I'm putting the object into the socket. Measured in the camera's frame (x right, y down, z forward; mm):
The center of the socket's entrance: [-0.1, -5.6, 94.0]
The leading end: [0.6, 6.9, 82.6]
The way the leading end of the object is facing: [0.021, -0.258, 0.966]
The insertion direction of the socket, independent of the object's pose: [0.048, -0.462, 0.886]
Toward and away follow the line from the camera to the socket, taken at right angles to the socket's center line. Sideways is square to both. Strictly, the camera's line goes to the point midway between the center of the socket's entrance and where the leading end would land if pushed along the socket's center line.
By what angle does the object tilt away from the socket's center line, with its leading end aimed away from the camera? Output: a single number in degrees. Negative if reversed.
13
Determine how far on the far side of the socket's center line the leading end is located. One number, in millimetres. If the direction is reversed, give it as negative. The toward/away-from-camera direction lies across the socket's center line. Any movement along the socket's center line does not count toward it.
5.7
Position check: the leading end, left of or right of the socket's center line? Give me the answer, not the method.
Right
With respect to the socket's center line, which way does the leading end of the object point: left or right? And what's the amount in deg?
0 deg
